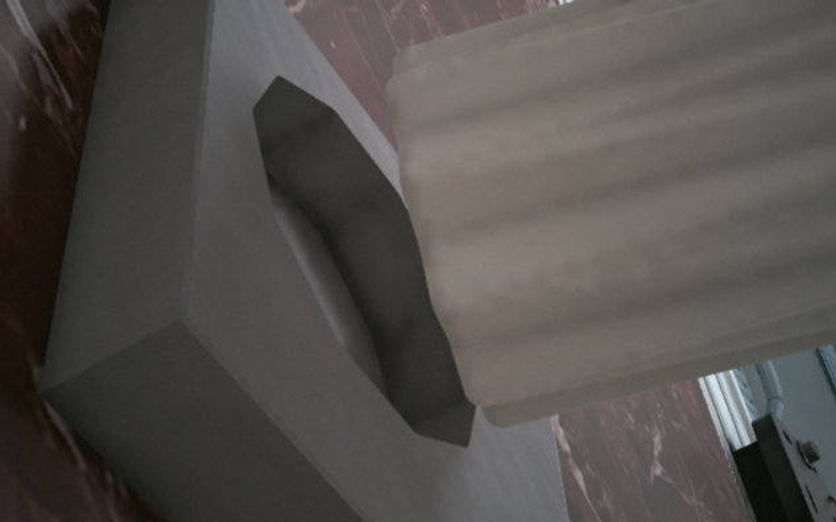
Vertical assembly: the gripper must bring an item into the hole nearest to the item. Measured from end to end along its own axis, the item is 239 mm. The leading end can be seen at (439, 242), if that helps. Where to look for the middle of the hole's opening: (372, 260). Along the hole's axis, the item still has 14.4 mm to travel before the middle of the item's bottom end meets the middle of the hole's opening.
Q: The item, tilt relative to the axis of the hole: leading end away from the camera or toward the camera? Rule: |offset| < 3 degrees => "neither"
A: toward
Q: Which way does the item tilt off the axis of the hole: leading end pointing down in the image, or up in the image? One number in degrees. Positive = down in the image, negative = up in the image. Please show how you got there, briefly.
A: Leading end at (439, 242)
50 mm back along its center line: (670, 180)
If it were straight, that would be at (648, 131)
The difference has a component of 54.4 px down in the image
At about 4.86 px/mm, that's 54.4 / 4.86 = 11.2 mm
Its back end leans asin(11.2 / 50) = 13° that way, so its leading end points up in the image
Answer: -13
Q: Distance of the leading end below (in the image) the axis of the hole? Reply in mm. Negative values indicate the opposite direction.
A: +3.2
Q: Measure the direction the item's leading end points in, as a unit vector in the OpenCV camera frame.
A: [-0.96, 0.25, 0.14]
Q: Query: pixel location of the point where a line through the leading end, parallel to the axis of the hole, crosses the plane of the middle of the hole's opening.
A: (381, 272)
